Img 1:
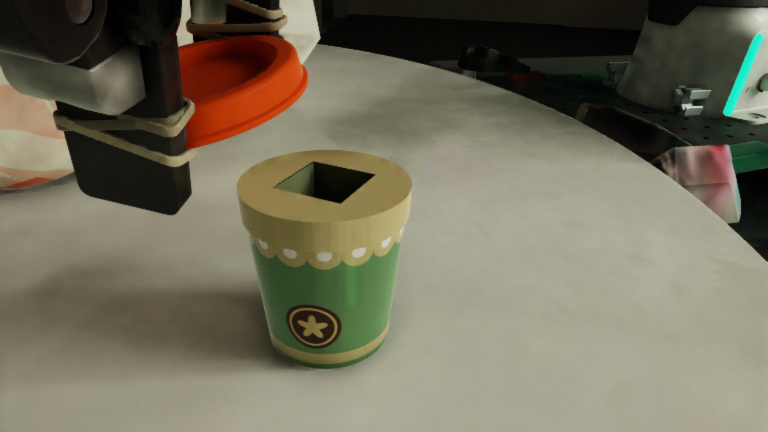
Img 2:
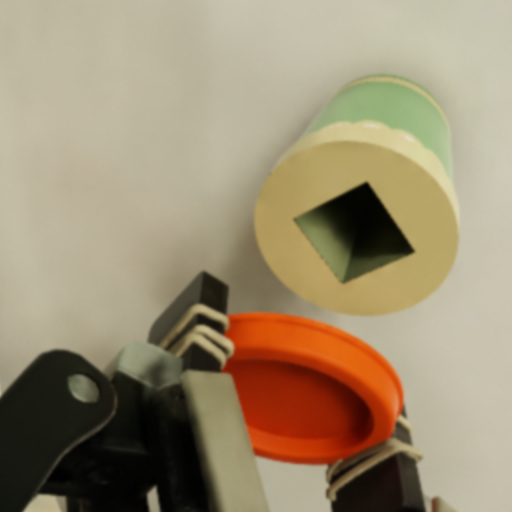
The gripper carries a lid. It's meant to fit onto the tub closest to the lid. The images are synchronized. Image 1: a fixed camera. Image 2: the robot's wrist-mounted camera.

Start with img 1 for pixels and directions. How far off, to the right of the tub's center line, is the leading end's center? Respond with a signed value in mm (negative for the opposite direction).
-28.8
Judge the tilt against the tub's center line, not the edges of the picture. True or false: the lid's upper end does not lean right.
true
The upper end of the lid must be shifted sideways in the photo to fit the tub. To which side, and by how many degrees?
Right, 12°
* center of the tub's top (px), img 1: (325, 180)
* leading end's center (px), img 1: (202, 100)
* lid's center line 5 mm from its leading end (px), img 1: (195, 80)
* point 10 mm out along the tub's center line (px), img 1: (324, 145)
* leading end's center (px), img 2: (289, 383)
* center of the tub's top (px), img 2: (353, 235)
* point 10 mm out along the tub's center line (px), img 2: (346, 260)
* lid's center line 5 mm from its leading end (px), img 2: (284, 402)
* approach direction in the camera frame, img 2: [0.21, -0.59, 0.78]
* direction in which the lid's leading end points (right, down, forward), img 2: [0.17, -0.76, 0.63]
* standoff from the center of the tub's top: 22.4 mm
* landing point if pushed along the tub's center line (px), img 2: (309, 321)
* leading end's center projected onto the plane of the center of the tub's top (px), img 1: (214, 185)
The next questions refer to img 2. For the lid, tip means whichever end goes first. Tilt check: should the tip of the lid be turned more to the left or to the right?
right
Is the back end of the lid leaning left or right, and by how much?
Right, 5°
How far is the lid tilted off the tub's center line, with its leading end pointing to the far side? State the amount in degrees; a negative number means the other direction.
-12
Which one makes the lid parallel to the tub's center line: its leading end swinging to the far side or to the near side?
far side
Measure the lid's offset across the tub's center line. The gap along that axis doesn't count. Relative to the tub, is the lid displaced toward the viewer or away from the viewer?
Away from the viewer
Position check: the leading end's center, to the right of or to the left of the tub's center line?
left
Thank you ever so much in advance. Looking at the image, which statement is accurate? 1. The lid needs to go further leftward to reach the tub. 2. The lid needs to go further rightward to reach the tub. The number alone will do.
2
